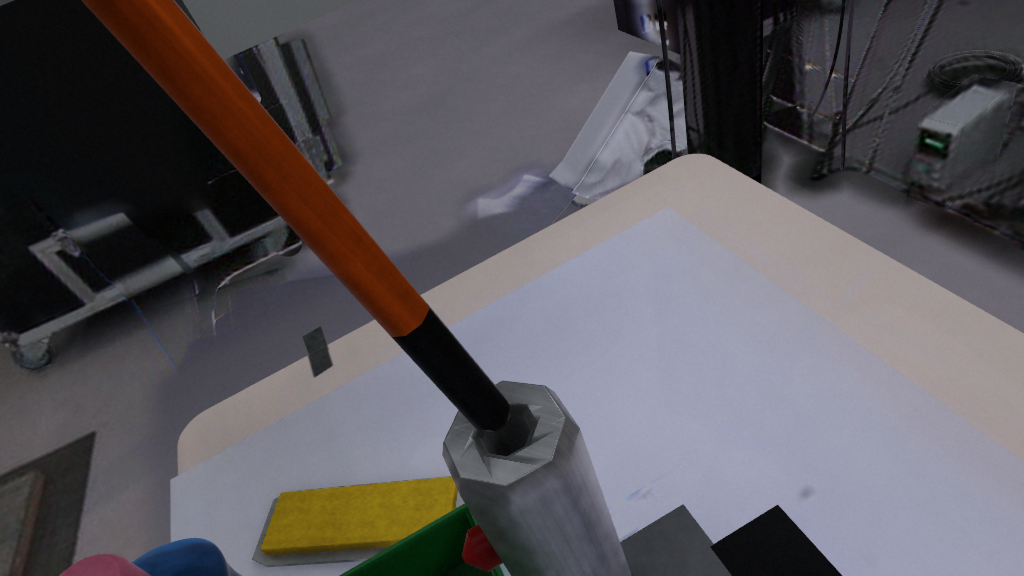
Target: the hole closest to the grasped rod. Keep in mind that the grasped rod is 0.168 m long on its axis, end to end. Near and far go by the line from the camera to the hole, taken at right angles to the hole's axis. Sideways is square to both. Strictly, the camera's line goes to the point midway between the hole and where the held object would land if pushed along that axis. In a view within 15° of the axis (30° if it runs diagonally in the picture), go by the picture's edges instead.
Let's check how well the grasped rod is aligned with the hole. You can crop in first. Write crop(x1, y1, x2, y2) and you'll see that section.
crop(380, 290, 580, 490)
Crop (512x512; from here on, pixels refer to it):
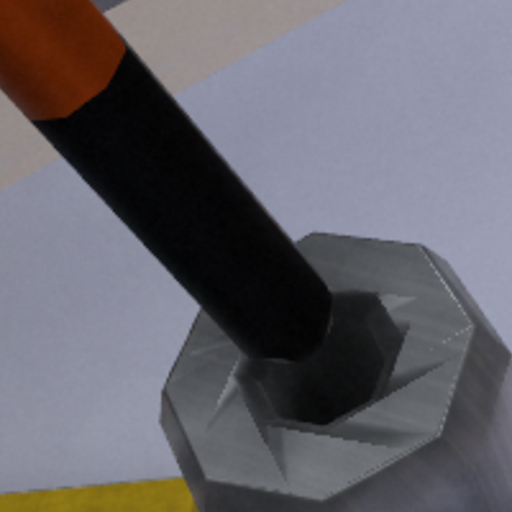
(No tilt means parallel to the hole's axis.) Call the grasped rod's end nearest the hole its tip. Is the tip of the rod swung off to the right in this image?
Yes.
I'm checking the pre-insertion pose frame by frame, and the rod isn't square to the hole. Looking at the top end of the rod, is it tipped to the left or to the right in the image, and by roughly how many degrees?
To the left, about 11°
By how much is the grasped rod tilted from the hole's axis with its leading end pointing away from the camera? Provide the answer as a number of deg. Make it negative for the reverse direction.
-7
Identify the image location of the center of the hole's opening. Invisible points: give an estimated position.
[317, 356]
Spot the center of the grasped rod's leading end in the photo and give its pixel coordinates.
[304, 337]
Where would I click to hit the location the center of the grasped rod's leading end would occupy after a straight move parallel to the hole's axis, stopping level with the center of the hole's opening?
[313, 357]
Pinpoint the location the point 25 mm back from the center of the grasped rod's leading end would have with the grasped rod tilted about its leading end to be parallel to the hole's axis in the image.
[183, 90]
